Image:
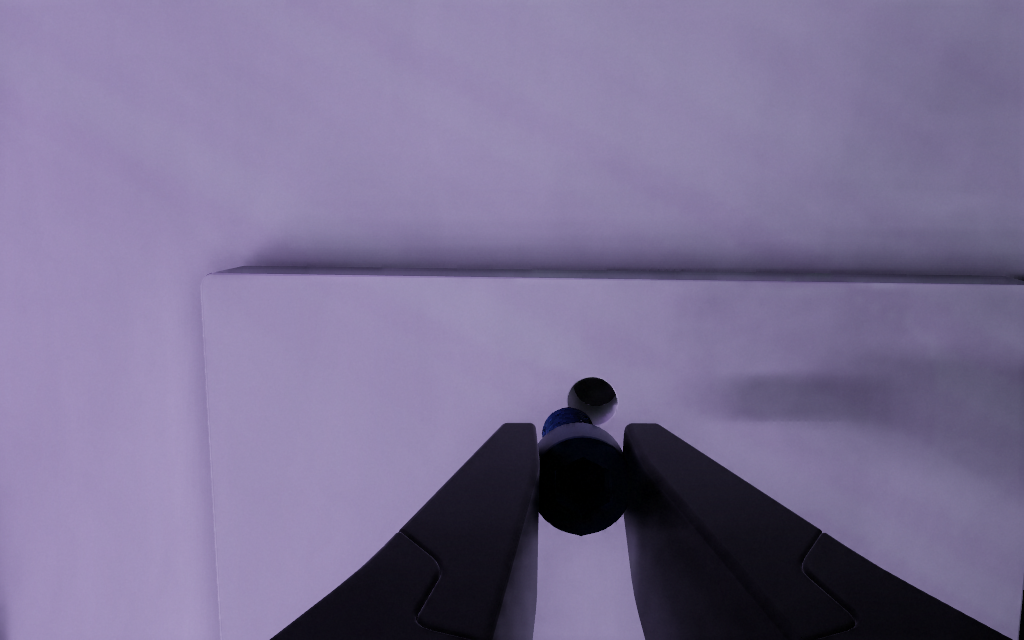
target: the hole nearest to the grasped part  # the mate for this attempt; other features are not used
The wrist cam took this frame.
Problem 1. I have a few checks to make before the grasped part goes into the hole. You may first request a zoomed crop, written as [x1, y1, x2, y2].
[470, 300, 710, 540]
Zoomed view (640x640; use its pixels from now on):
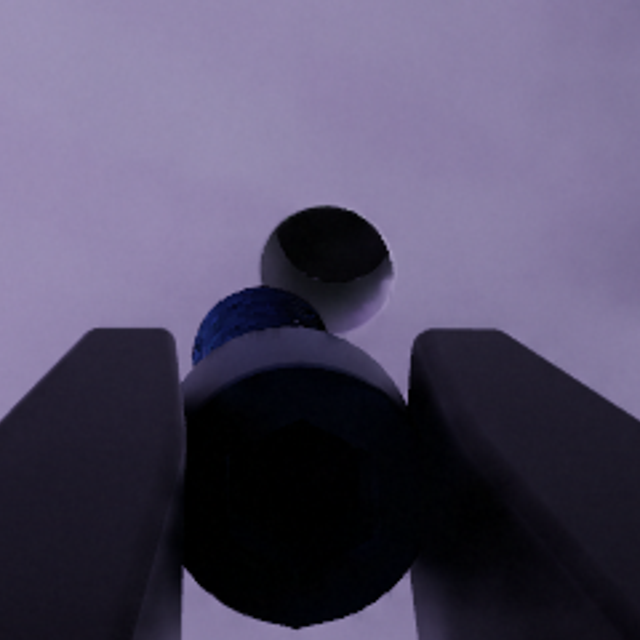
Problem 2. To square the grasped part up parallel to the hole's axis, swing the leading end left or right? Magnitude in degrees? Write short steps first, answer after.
Leading end at x=261, y=352
20 mm back along its center line: x=286, y=449
If it were straight, that would be at x=231, y=467
The difference has a component of 55.0 px right
At about 20.55 px/mm, that's 55.0 / 20.55 = 2.7 mm
Its tail end leans asin(2.7 / 20) = 8° that way, so its leading end points left
Answer: 8° right
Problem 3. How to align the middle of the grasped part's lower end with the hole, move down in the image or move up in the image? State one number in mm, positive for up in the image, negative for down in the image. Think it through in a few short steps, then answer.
Leading end at x=261, y=352, hole at x=326, y=270
Gap along the axis ≈ 25.7 mm
Pushed straight in, it lands at x=289, y=246
Its miss has a component of 23.3 px up in the image
Scale that way ≈ 14.33 px/mm
Offset = 23.3 / 14.33 = 1.6 mm
Answer: -1.6
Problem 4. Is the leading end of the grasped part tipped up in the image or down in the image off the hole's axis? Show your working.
Leading end at x=261, y=352
20 mm back along its center line: x=286, y=449
If it were straight, that would be at x=231, y=467
The difference has a component of 19.3 px up in the image
At about 19.73 px/mm, that's 19.3 / 19.73 = 1.0 mm
Its tail end leans asin(1.0 / 20) = 3° that way, so its leading end points down in the image
Answer: down
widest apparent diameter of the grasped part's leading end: 139 px
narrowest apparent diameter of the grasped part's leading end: 134 px
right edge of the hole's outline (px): x=392, y=272
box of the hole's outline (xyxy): [262, 207, 392, 333]
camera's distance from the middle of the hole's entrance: 15.9 cm
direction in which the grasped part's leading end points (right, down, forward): [0.00, -0.11, 0.99]
